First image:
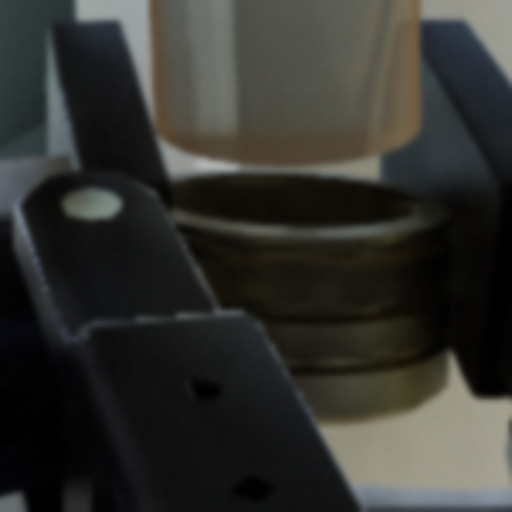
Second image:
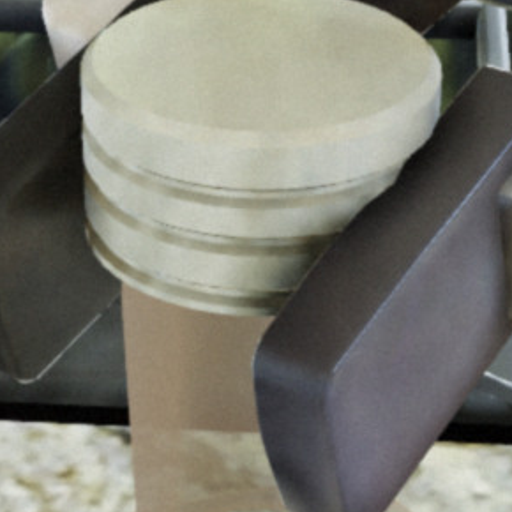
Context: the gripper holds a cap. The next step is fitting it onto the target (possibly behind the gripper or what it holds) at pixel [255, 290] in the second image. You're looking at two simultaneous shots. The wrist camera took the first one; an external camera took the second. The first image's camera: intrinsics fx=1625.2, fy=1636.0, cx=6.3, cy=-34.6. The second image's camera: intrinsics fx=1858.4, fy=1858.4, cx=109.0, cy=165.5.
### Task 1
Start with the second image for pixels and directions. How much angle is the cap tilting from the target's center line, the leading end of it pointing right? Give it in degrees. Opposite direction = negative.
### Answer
-1
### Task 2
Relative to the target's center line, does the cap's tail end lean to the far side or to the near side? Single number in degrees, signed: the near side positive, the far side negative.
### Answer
-9
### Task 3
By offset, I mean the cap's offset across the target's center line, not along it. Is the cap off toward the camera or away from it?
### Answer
away
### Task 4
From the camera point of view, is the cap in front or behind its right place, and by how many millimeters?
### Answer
Behind, 0.7 mm
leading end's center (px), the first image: [286, 198]
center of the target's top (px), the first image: [286, 122]
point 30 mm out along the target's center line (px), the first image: [293, 414]
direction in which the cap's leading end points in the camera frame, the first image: [0.01, -1.00, -0.07]
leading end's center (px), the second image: [256, 224]
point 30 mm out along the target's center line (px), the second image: [253, 17]
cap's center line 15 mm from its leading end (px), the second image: [259, 74]
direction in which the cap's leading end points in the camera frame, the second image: [0.02, 0.88, 0.48]
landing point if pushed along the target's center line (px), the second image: [257, 285]
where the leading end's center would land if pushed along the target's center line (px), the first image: [284, 124]
